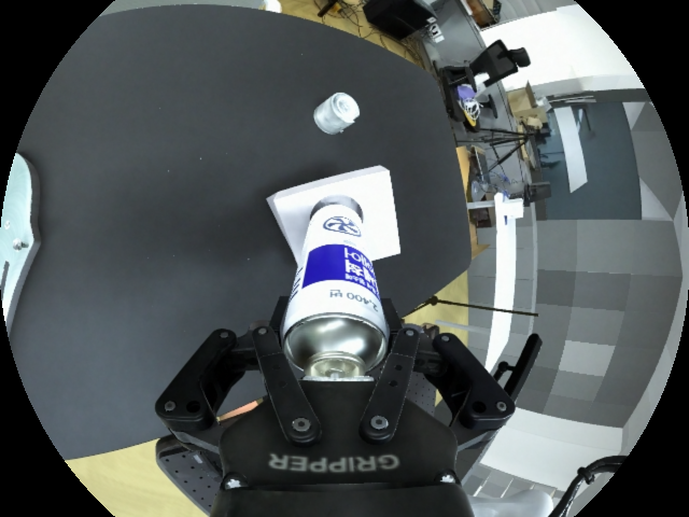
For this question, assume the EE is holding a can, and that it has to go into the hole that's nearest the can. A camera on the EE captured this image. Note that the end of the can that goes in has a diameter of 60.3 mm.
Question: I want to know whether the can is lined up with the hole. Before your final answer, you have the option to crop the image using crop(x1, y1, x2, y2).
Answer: crop(240, 150, 530, 440)
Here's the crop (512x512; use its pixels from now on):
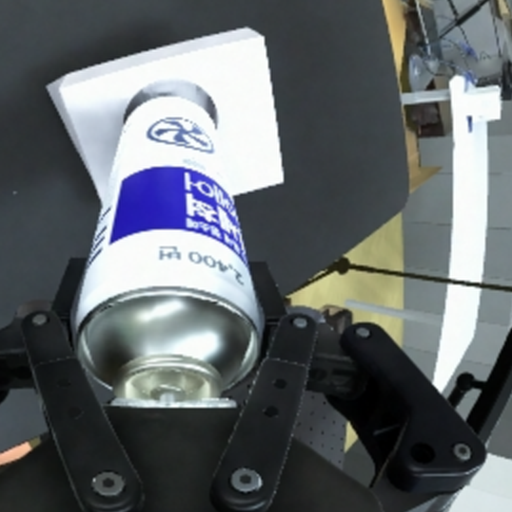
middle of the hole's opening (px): [171, 124]
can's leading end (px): [169, 138]
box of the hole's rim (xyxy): [123, 78, 217, 166]
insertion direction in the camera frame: [-0.13, -0.51, 0.85]
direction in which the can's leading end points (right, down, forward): [-0.03, -0.51, 0.86]
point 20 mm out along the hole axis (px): [174, 136]

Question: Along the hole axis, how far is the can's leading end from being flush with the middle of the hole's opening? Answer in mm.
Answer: Unclear at this size: probably 0 to 15 mm. A closer look would settle it.
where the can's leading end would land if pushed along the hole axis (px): [168, 136]

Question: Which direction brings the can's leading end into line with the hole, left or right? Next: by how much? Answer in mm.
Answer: right, 3.5 mm

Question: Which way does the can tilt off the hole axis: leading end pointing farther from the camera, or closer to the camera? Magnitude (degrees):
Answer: farther, 2 degrees

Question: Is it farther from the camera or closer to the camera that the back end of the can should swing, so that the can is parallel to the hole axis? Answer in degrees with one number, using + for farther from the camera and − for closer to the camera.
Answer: 2

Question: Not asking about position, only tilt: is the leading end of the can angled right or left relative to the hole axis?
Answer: right

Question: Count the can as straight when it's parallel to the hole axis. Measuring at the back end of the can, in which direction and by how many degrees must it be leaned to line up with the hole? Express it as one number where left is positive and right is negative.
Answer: -6°

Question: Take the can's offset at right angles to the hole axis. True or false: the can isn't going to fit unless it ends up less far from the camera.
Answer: True

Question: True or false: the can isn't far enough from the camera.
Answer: False
